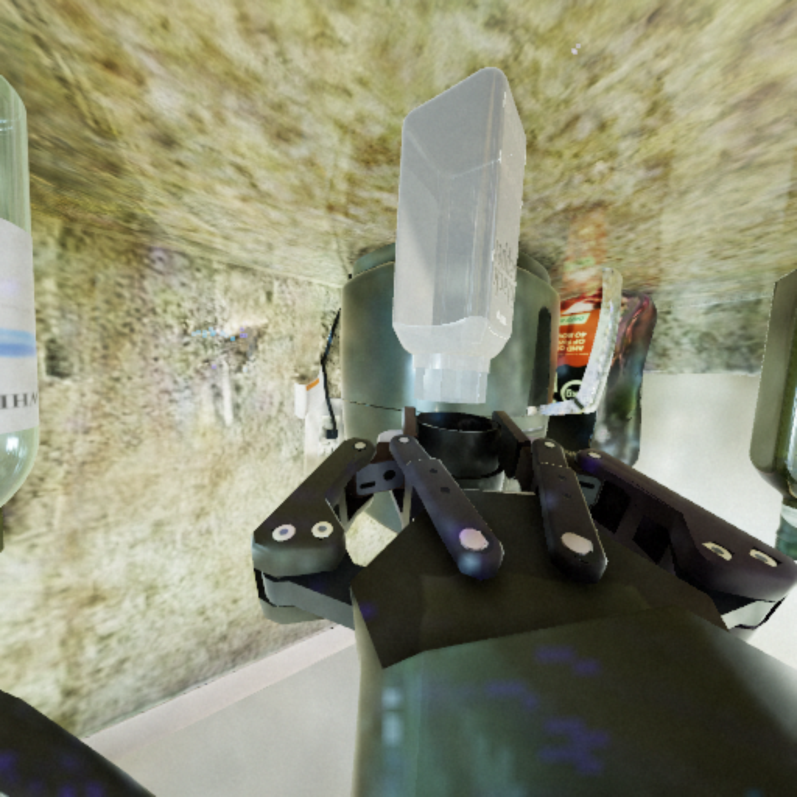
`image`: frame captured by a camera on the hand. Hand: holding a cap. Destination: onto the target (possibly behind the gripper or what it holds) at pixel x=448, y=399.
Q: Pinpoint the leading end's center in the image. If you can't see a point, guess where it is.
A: (456, 419)
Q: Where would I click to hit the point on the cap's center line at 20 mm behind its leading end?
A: (454, 454)
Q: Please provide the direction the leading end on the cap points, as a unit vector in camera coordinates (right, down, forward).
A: [0.04, -0.99, -0.15]
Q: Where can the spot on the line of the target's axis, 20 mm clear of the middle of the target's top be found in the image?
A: (446, 433)
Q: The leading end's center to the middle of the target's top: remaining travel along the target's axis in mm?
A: 10.1 mm
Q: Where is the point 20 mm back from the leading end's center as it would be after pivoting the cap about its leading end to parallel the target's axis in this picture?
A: (454, 455)
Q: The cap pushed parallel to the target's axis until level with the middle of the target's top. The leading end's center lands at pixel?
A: (457, 401)
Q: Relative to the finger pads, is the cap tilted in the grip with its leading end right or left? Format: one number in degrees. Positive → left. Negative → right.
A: 0
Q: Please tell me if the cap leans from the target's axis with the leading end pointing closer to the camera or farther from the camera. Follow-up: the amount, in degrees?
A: 5 degrees closer
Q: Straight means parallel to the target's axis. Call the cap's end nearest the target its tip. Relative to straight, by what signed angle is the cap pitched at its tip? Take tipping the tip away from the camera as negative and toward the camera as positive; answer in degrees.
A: +5°
